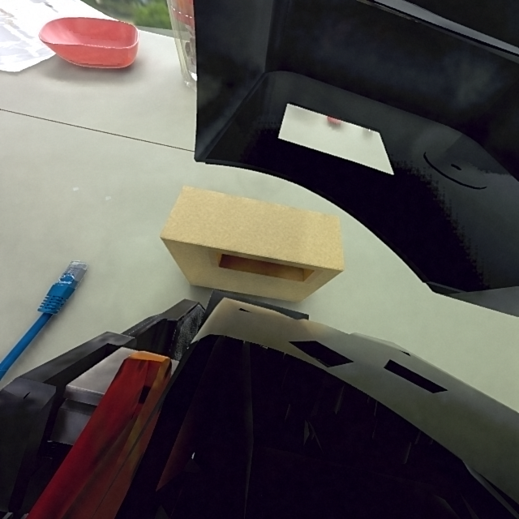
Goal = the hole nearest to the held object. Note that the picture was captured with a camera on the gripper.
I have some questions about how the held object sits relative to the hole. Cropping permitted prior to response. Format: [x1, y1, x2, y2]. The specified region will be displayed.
[150, 210, 330, 390]
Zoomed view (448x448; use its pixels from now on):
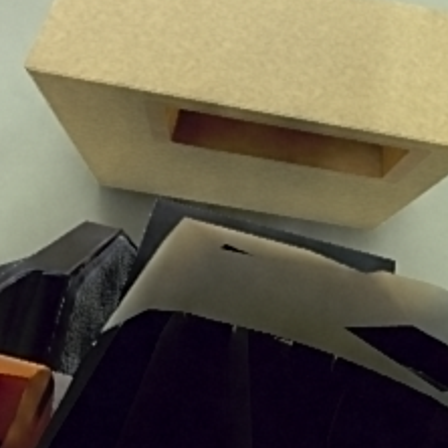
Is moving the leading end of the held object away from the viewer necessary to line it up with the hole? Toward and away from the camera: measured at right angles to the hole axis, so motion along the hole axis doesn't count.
no
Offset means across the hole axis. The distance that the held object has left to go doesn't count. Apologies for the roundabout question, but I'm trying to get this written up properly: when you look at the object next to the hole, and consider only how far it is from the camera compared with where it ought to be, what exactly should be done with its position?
Move it closer to the camera
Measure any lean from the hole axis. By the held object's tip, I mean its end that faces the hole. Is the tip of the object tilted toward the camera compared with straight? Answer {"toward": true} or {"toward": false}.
{"toward": false}
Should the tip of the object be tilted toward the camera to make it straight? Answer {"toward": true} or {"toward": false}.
{"toward": true}
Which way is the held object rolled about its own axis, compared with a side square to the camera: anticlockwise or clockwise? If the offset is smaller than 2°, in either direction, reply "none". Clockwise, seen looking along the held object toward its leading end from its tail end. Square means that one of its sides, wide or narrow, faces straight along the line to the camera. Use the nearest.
clockwise
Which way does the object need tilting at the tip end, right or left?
Left
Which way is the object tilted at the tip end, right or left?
Right
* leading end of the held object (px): (270, 240)
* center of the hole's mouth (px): (283, 145)
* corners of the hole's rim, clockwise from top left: (165, 105), (411, 149), (381, 179), (170, 142)
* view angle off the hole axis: 64.5°
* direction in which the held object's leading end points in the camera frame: [0.20, -0.82, 0.54]
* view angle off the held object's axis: 72.1°
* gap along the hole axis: 21.1 mm
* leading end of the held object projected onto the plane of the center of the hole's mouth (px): (281, 160)
